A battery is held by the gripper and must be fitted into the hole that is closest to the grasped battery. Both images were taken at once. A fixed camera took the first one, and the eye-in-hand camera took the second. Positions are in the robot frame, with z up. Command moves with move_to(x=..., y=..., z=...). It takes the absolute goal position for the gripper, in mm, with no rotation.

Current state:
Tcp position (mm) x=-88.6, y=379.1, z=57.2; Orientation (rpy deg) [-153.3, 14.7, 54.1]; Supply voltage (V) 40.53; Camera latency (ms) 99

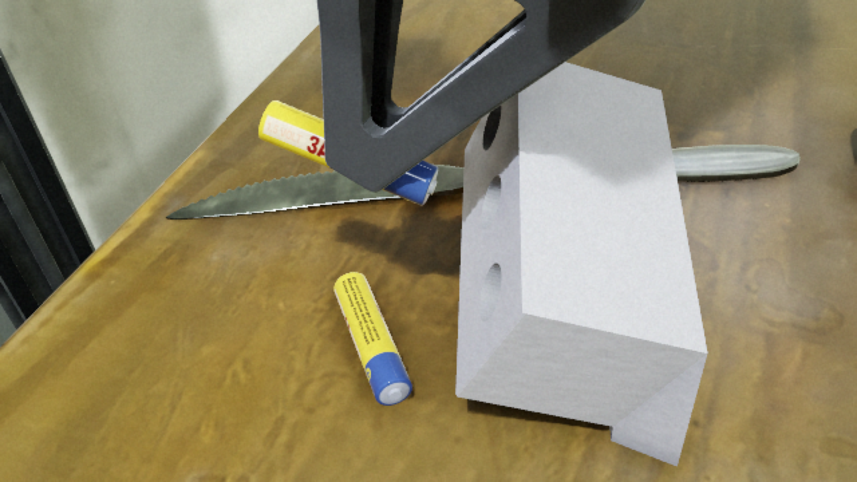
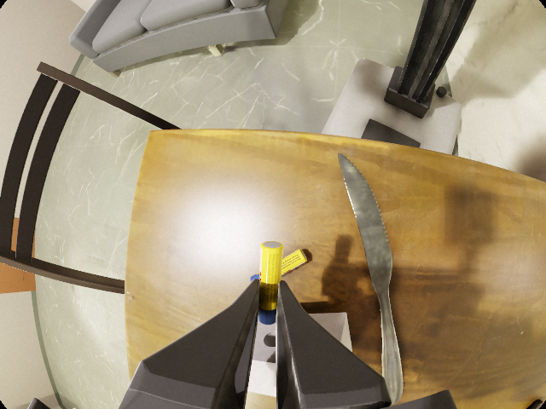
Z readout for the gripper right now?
57.2 mm
